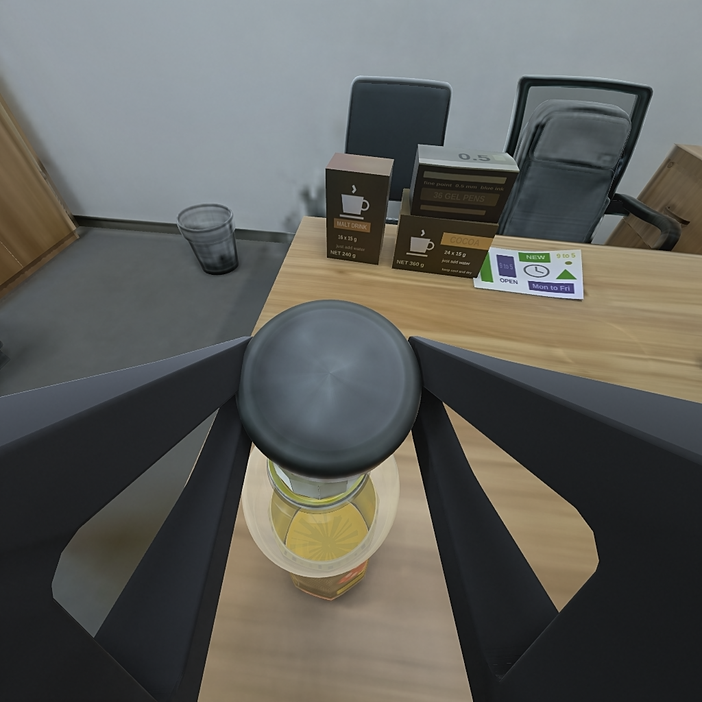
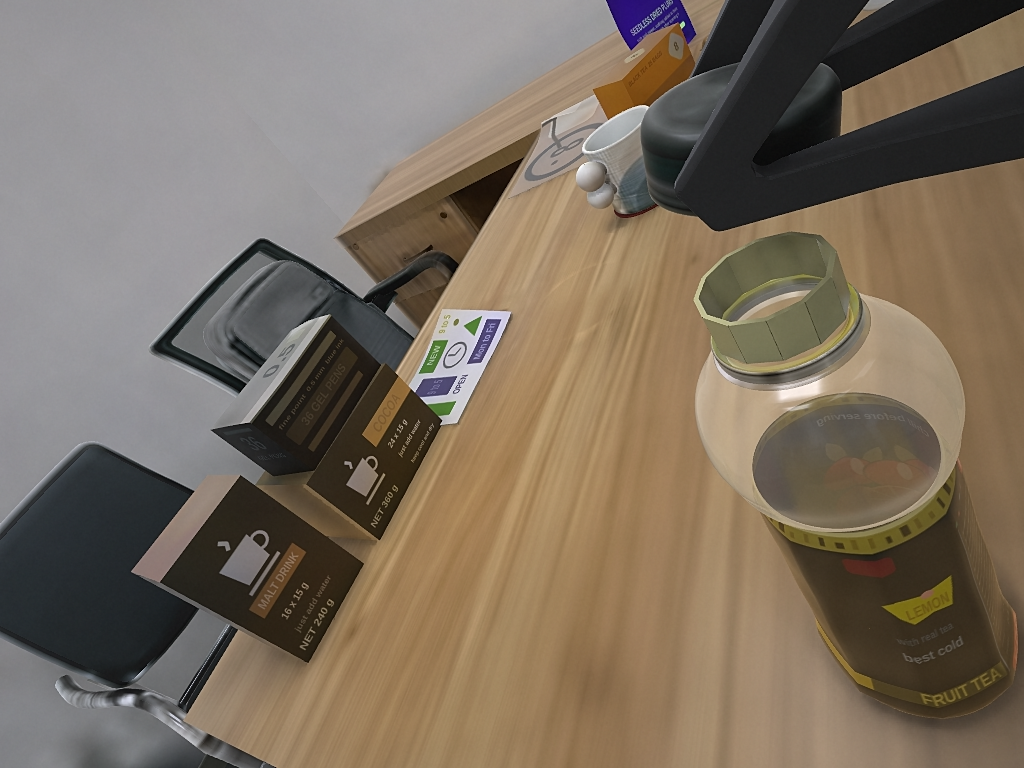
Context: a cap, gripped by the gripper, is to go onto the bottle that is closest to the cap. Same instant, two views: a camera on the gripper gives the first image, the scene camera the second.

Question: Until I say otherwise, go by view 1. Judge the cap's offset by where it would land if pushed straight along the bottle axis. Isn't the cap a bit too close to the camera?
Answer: Yes
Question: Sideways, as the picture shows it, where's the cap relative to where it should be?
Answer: Too far right
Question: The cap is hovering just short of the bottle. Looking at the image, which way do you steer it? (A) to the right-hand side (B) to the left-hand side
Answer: B
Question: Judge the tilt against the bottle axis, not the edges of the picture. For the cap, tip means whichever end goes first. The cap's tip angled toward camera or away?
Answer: away
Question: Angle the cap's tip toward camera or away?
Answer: toward
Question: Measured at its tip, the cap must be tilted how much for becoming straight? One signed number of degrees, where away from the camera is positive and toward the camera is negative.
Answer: -15.7°
